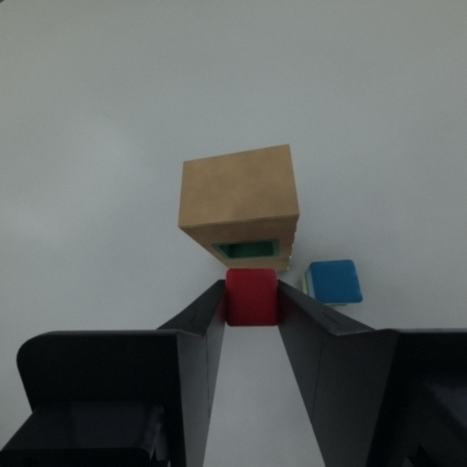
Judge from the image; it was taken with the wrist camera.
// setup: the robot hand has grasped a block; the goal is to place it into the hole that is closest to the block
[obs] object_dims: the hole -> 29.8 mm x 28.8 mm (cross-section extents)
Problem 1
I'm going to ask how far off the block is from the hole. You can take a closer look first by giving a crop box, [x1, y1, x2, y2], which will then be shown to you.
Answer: [150, 220, 300, 370]
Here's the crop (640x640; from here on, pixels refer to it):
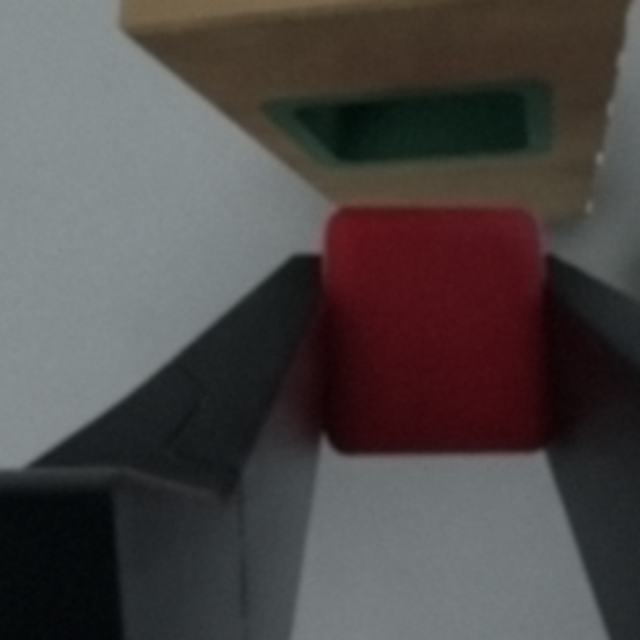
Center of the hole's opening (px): (418, 131)
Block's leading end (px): (421, 214)
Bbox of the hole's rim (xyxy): [285, 88, 529, 163]
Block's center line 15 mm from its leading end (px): (424, 338)
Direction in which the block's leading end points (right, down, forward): [0.00, -0.96, 0.27]
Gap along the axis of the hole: 11.9 mm
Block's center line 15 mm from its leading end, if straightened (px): (426, 338)
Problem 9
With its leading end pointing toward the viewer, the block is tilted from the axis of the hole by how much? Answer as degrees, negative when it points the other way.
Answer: 5
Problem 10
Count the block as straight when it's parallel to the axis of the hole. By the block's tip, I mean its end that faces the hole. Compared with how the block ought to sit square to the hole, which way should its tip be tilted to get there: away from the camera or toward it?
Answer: Away from the camera
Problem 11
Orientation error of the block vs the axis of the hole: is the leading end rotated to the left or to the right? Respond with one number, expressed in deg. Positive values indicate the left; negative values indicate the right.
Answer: -1
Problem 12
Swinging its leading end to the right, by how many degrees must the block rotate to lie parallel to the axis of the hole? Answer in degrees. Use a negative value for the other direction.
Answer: -1
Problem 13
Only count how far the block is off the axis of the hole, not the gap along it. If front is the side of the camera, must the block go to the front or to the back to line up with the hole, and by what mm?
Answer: To the back, 3.2 mm.
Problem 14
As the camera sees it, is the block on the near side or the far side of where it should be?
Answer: the near side
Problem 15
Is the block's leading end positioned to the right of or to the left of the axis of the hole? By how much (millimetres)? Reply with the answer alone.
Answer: 0.2 mm left
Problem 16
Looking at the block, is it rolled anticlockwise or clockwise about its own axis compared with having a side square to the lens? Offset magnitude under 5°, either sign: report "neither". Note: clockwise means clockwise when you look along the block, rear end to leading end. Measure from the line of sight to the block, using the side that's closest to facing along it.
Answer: Clockwise
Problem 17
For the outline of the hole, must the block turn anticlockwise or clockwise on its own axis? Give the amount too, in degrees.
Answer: 16° anticlockwise
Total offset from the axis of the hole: 3.2 mm
